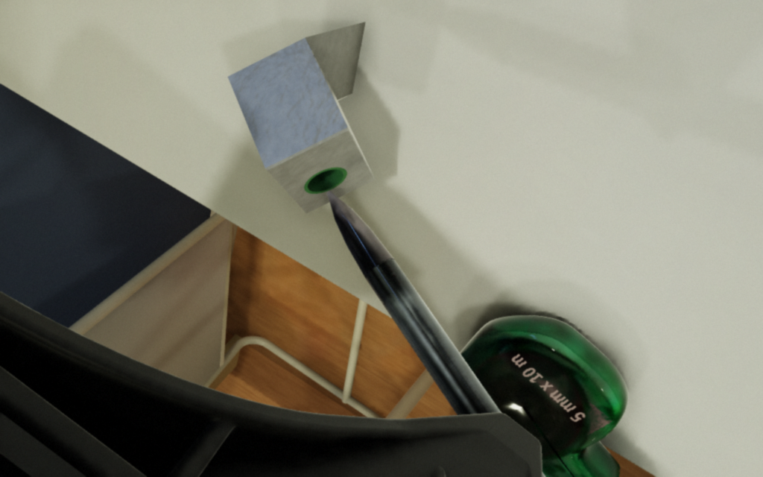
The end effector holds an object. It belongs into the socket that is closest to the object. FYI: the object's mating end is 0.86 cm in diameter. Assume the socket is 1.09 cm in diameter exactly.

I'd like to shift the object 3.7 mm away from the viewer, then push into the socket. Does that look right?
Not yet. Swing the object's rear end 9° to the left, pivoting on its leading end. Then make that move, and push it straight in.
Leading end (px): (328,192)
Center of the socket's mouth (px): (325,180)
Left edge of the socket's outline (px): (307,188)
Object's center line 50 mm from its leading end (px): (432,344)
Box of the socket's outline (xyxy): [307, 169, 343, 191]
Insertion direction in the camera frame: [-0.40, -0.85, 0.34]
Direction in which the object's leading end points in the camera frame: [-0.54, -0.77, 0.34]
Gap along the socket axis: 5.4 mm
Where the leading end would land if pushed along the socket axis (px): (321,176)
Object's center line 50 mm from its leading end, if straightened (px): (403,361)
